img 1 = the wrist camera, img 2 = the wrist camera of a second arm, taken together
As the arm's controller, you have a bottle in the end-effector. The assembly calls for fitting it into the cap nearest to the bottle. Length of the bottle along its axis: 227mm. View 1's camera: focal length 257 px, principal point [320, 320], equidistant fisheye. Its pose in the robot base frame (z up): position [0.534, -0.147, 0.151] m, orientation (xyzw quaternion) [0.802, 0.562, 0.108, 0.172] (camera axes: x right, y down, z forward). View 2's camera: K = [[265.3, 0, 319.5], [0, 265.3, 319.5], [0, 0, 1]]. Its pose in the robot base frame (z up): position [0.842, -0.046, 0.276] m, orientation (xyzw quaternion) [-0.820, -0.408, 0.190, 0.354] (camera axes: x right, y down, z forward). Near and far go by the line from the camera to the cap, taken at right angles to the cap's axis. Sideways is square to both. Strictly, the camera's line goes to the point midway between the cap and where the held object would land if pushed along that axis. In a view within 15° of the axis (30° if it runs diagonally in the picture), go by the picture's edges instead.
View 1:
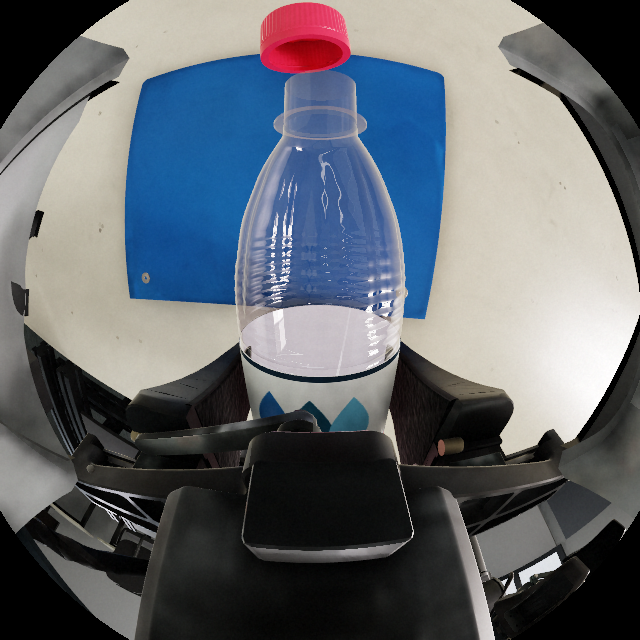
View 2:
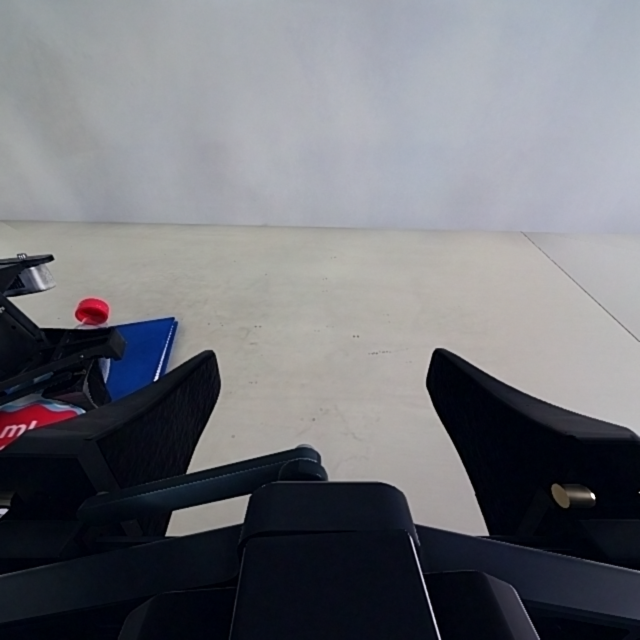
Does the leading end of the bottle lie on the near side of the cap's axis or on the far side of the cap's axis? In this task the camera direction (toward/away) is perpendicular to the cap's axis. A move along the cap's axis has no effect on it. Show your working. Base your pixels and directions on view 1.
View 1: leading end at [320, 86], cap at [305, 56]
View 2: leading end at [95, 324], cap at [91, 316]
Let g be the gap along the axis, d the offset away from view 1's camera, and s the offset to the right in view 1
s ≈ 4.2 mm
In view 1 it looks 12.9 mm out along the axis: 0.86 g + 0.51 d - 0.01 s = 12.9
In view 2 it looks 5.5 mm across the axis (right is positive): 0.6 d + 0.8 s = 5.5
Solving: g = 12.9 mm, d = 3.6 mm
Answer: far side
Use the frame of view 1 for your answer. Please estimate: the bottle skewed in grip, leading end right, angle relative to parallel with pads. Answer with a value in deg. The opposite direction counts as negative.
1
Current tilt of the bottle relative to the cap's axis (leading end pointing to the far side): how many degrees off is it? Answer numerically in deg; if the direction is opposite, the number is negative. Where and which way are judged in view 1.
6
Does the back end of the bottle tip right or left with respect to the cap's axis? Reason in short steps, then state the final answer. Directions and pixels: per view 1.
Leading end at [320, 86]
50 mm back along its center line: [319, 213]
If it were straight, that would be at [330, 213]
The difference has a component of 10.2 px left
At about 2.81 px/mm, that's 10.2 / 2.81 = 3.6 mm
Its back end leans asin(3.6 / 50) = 4° that way, so its leading end points right
Answer: left
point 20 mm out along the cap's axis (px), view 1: [309, 100]
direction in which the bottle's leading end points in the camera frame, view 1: [0.00, -0.93, -0.38]
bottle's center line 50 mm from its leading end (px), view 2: [80, 354]
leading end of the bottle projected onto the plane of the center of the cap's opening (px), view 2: [97, 317]
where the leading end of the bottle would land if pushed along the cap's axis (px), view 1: [317, 59]
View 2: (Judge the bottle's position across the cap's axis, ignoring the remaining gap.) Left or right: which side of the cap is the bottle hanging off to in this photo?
right
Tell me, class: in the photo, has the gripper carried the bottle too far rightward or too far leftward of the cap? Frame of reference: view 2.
It has carried it too far rightward.
